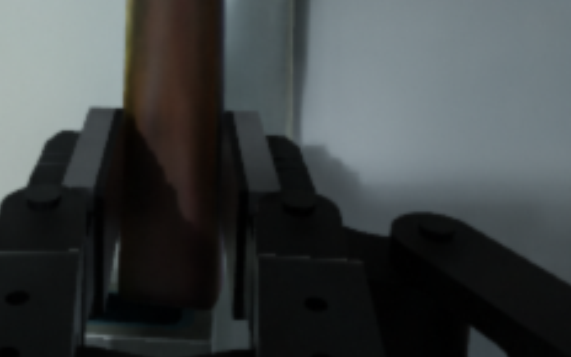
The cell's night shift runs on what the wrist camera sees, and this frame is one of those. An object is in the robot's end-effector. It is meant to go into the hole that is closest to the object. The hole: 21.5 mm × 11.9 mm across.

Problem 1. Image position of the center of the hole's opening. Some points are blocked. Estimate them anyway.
(130, 308)
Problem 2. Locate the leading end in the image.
(170, 298)
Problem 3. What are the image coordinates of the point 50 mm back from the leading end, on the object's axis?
(175, 55)
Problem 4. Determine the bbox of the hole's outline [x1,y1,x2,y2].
[72, 291, 185, 325]
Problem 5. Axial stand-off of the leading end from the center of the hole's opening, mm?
2.1 mm
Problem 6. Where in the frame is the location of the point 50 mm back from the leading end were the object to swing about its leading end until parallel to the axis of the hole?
(175, 55)
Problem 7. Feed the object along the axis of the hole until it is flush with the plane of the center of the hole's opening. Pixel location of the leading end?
(170, 307)
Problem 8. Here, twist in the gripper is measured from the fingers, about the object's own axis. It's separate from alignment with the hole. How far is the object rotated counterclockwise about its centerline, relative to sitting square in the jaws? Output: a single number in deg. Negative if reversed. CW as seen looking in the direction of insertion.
-13
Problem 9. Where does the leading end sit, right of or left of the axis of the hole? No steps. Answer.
Right
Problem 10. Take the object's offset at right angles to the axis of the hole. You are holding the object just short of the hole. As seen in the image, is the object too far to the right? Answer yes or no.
Yes
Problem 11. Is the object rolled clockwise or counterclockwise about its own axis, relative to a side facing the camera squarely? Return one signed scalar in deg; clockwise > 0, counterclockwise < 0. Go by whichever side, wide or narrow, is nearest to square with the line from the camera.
13
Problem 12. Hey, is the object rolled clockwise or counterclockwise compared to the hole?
Clockwise
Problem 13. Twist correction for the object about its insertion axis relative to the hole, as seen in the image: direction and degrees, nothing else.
counterclockwise 8°
